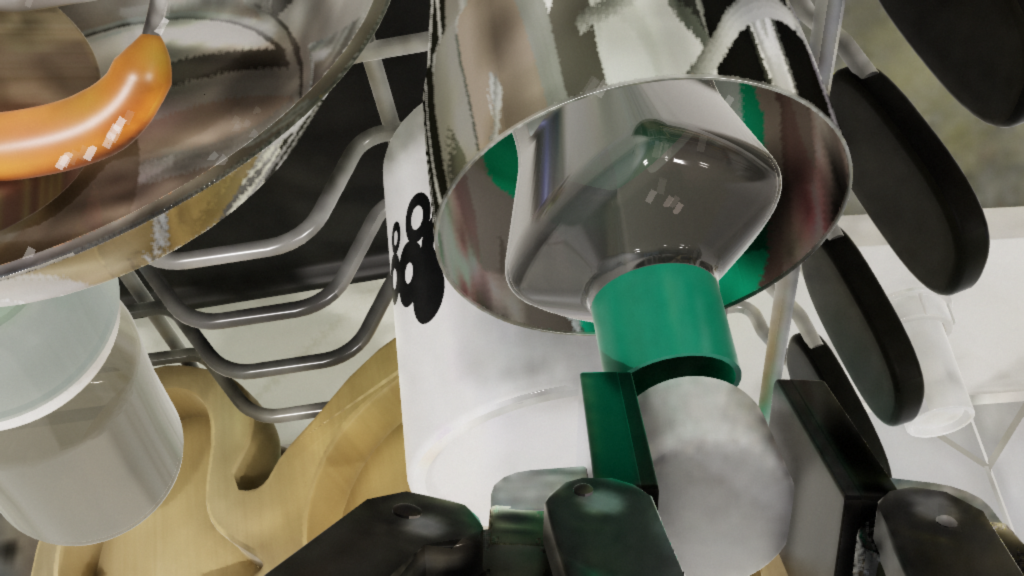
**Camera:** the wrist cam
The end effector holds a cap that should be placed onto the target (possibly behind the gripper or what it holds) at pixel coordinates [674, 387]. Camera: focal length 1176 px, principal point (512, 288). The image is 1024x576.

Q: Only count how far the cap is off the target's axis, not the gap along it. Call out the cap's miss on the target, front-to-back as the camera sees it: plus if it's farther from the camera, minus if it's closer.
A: +1.6 mm
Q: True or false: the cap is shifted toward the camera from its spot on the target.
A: False
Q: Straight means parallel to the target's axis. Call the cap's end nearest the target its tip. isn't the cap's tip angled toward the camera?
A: no
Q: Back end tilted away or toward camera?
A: toward
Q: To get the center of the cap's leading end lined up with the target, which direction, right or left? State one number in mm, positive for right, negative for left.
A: -0.3
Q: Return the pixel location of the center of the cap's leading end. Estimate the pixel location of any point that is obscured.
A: (689, 447)
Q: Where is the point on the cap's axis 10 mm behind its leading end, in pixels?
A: (701, 483)
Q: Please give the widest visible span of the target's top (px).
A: 136
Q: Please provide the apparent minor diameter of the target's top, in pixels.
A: 62
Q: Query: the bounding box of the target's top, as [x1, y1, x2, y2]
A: [607, 353, 741, 419]
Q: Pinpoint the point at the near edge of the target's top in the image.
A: (667, 355)
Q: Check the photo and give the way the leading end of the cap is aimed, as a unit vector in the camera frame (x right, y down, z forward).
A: [-0.02, -0.38, 0.93]
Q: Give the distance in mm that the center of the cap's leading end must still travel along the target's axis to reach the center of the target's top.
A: 9.1 mm
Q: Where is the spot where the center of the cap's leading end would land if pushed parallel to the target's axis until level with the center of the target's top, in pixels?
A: (677, 392)
